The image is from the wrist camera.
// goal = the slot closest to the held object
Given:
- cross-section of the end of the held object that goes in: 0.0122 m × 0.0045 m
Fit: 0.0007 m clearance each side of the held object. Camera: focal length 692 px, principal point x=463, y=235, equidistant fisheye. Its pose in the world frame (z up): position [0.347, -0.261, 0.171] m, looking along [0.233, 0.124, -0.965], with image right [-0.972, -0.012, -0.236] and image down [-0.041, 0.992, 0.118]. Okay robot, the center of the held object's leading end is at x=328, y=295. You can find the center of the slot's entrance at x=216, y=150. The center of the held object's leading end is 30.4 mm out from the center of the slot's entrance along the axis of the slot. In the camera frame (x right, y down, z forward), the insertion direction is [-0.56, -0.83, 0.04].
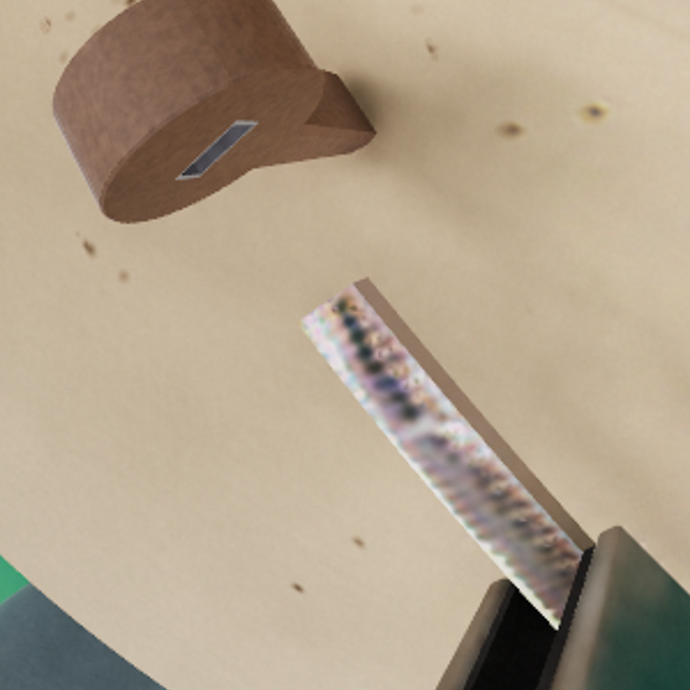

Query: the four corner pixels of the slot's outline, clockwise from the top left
x=179, y=176, x=233, y=124, x=253, y=125, x=200, y=174

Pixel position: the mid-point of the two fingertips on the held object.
x=609, y=615

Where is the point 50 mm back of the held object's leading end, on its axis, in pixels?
x=541, y=553

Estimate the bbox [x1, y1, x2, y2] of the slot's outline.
[179, 124, 253, 176]

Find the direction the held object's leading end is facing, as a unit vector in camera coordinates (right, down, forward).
[-0.63, -0.77, 0.09]

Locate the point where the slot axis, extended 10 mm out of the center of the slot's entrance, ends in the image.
x=247, y=200

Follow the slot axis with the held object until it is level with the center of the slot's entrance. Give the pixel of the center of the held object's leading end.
x=223, y=129

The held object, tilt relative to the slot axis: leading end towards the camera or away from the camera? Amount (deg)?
Away, 4 degrees

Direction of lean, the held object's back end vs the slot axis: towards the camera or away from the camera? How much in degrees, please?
Towards, 4 degrees

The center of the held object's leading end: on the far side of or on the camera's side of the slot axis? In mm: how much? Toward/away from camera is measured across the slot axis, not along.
Camera's side, 6.6 mm

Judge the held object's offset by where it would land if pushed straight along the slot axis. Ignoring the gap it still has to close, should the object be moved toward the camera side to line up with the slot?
No

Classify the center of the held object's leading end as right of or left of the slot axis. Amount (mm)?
Right, 2.7 mm

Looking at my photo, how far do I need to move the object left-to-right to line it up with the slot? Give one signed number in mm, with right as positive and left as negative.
-2.7 mm

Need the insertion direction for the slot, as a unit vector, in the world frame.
[0.59, -0.81, 0.00]

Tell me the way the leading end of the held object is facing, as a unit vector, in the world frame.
[0.66, -0.75, -0.03]

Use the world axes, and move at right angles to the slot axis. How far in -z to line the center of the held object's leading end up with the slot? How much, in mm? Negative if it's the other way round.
4.6

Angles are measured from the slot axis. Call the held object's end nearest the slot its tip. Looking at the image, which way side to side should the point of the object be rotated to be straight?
Right

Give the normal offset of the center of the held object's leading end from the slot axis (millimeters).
7.2 mm
